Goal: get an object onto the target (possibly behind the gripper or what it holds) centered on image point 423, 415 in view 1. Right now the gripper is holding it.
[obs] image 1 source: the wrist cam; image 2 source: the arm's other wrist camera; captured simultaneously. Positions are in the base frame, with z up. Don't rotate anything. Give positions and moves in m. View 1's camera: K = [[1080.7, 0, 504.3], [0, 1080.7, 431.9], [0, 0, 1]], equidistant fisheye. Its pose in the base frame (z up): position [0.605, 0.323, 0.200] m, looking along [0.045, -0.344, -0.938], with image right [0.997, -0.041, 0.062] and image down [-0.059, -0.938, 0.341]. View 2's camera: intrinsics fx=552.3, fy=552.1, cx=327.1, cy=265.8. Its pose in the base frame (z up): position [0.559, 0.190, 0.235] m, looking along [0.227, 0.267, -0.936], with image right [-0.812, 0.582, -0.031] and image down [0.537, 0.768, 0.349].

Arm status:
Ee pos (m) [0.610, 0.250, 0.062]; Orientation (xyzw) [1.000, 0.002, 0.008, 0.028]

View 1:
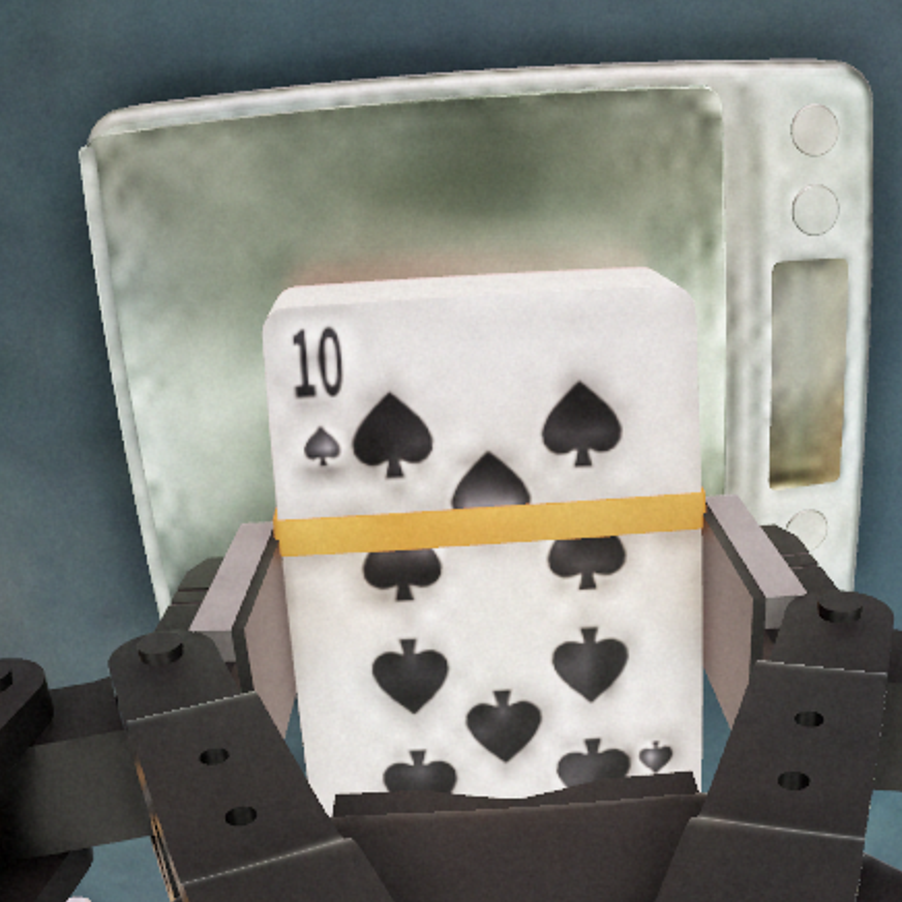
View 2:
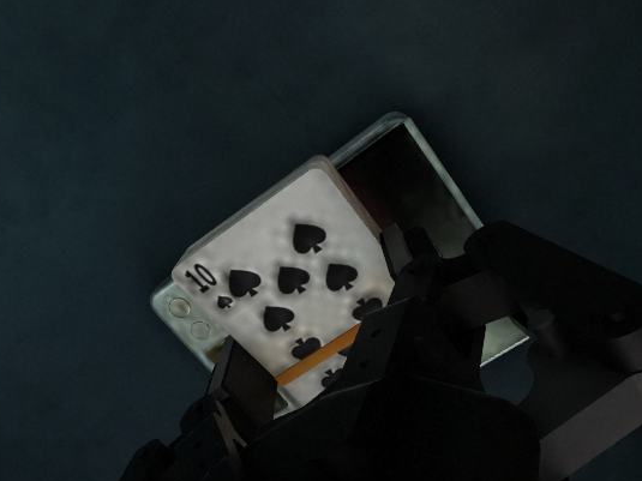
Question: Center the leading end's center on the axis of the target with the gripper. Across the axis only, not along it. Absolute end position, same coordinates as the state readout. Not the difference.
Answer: [0.602, 0.268, 0.062]
